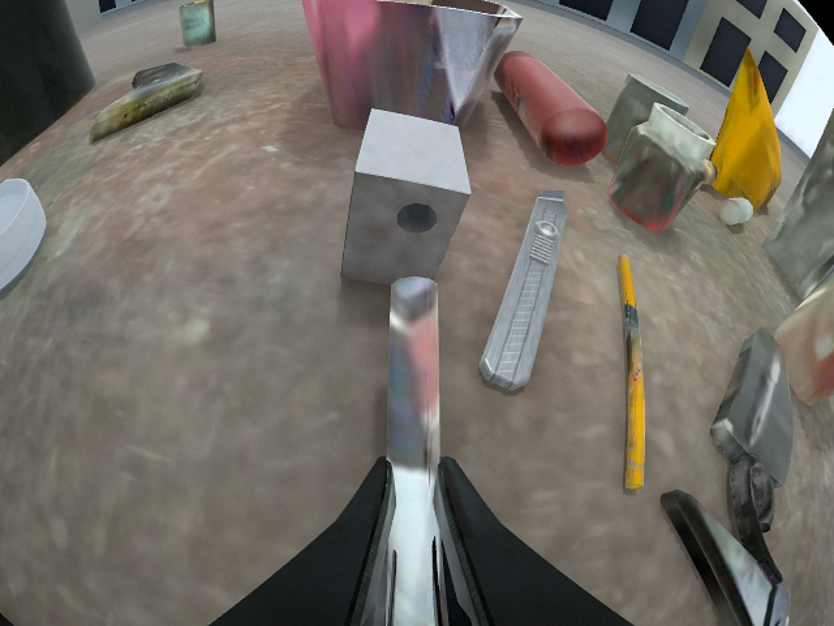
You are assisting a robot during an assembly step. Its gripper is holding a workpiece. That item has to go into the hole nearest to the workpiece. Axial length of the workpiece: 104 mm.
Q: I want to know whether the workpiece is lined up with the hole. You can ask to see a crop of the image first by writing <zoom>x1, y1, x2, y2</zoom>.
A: <zoom>270, 180, 570, 480</zoom>
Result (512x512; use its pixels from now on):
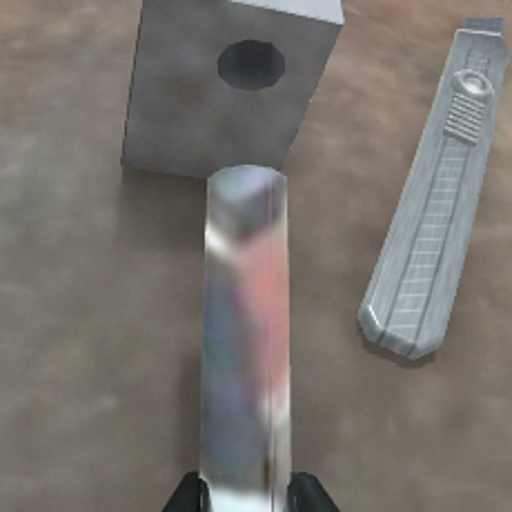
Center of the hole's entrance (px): (251, 66)
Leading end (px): (247, 183)
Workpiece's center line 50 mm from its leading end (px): (245, 476)
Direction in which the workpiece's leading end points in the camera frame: [0.00, -0.92, 0.39]
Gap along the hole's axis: 35 mm
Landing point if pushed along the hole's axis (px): (248, 59)
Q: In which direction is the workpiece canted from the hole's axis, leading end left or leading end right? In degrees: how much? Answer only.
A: 0°
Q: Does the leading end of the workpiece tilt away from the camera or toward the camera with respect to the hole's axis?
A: Toward
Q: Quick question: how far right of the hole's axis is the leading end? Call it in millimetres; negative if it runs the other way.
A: -1
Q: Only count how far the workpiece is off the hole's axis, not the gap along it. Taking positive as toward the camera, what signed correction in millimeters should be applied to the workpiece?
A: -2 mm
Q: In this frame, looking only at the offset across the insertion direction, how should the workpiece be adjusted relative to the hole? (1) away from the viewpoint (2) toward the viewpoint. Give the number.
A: 1
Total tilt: 13°
